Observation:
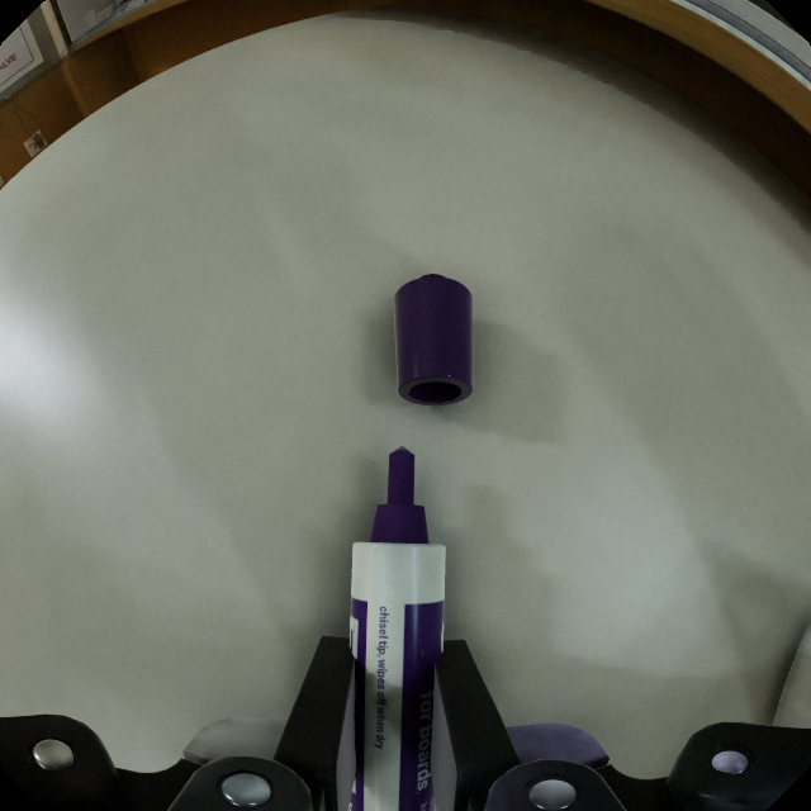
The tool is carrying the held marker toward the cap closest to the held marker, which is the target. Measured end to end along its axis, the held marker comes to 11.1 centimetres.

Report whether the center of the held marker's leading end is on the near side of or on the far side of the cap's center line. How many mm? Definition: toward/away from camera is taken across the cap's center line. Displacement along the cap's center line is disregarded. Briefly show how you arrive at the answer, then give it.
Leading end at (402, 445), cap at (435, 392)
Gap along the axis ≈ 12.0 mm
Pushed straight in, it lands at (403, 388)
Its miss has a component of 4.2 px to the near side
Scale that way ≈ 1.93 px/mm
Offset = 4.2 / 1.93 = 2.2 mm
So: near side, 2.2 mm

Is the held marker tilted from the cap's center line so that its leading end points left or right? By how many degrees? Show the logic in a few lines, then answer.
Leading end at (402, 445)
50 mm back along its center line: (394, 701)
If it were straight, that would be at (398, 699)
The difference has a component of 3.5 px left
At about 5.44 px/mm, that's 3.5 / 5.44 = 0.6 mm
Its tail end leans asin(0.6 / 50) = 1° that way, so its leading end points right
So: right, 1 deg

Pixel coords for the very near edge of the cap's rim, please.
(436, 381)

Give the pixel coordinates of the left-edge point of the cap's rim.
(408, 392)

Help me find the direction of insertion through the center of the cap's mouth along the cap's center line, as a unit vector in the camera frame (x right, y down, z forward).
[0.01, -0.93, 0.36]

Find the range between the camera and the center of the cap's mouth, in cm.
7.9 cm

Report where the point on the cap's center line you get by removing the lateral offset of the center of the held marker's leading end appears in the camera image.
(436, 448)

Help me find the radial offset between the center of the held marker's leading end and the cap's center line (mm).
7.1 mm

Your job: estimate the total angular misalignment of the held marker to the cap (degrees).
1 deg
